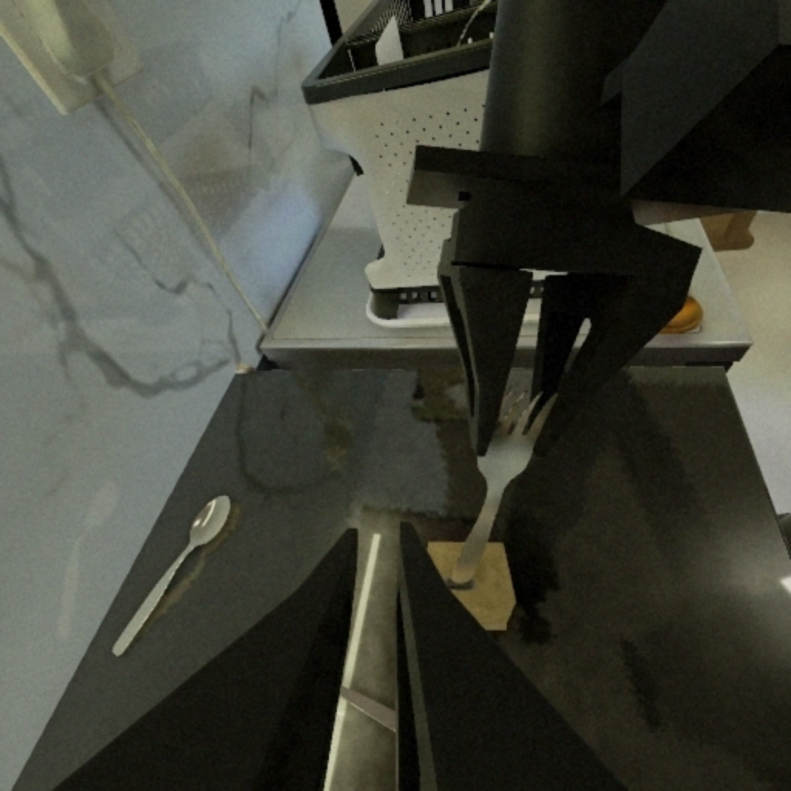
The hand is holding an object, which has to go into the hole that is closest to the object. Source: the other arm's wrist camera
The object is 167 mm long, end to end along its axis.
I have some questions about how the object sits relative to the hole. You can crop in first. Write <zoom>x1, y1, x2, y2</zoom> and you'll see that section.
<zoom>370, 500, 530, 660</zoom>
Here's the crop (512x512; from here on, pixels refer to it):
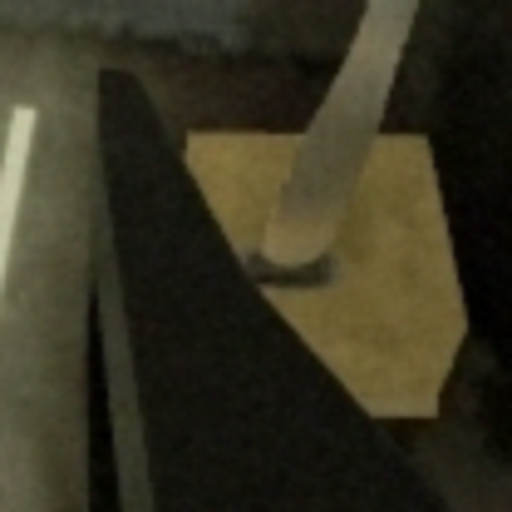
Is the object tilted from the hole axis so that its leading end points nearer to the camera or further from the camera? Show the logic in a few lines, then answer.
If it were straight, the object would be seen about 27° from end-on
It's seen about 23° from end-on
Its rear end leans 27 - 23 = 4° nearer to the camera, so its leading end points further from the camera
Answer: Further
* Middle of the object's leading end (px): (286,263)
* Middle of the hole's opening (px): (288,267)
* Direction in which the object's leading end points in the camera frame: [-0.05, 0.72, 0.69]
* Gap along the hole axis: 2.2 mm
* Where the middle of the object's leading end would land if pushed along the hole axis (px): (285,269)
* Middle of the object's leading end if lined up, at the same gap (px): (289,262)
